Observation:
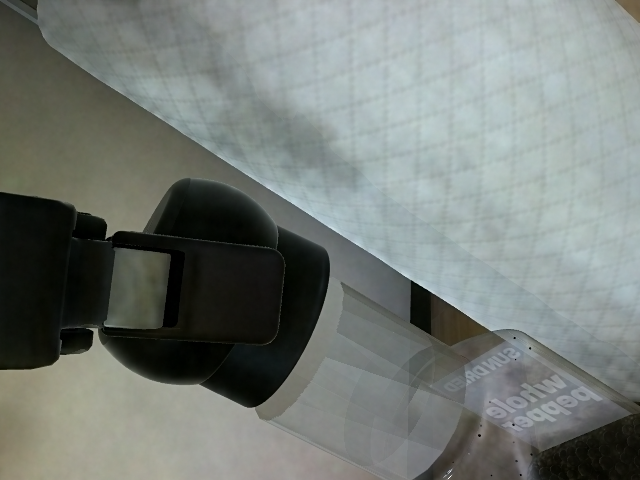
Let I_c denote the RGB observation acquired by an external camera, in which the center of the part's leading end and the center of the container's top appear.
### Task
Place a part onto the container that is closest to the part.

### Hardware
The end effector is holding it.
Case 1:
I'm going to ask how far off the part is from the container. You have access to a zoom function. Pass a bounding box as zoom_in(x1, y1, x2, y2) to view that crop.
zoom_in(100, 180, 400, 480)
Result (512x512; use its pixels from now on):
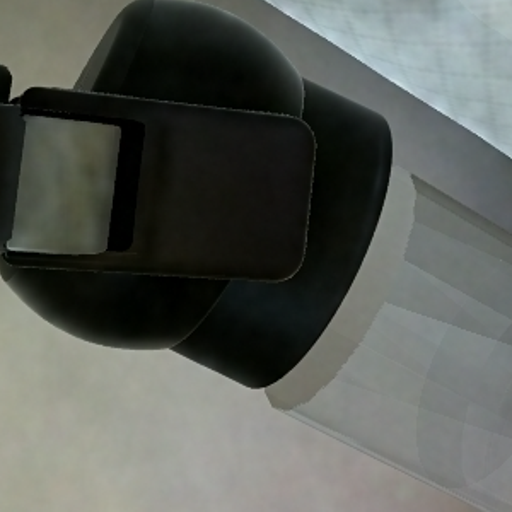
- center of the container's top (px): [335, 283]
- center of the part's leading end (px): [311, 245]
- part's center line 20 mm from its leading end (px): [200, 192]
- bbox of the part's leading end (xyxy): [237, 113, 394, 389]
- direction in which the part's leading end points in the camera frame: [0.84, 0.45, 0.31]
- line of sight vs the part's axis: 71°
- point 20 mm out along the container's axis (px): [226, 223]
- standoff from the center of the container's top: 4.9 mm
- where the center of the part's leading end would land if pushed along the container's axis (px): [337, 259]
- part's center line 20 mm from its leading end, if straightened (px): [203, 185]
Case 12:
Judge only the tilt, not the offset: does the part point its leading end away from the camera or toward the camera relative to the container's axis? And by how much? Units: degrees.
1° away
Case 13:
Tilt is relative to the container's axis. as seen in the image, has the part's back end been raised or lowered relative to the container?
it's been lowered.
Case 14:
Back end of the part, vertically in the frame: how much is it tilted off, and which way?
3°, down
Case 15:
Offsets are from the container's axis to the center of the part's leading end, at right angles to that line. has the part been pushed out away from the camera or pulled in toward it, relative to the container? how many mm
pushed out away from the camera, 4.9 mm
